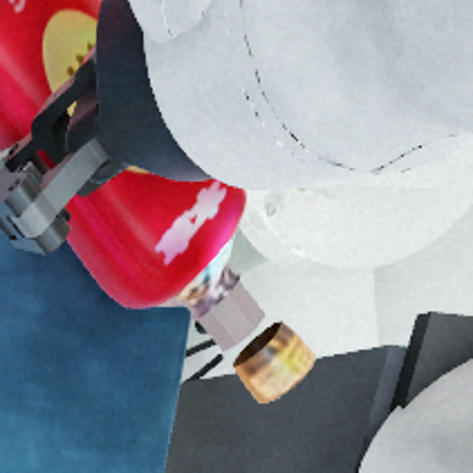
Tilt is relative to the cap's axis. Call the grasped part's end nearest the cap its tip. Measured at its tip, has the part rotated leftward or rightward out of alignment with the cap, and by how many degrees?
Leftward, 2°

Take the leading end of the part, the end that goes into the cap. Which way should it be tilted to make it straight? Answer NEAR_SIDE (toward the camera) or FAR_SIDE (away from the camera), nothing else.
NEAR_SIDE
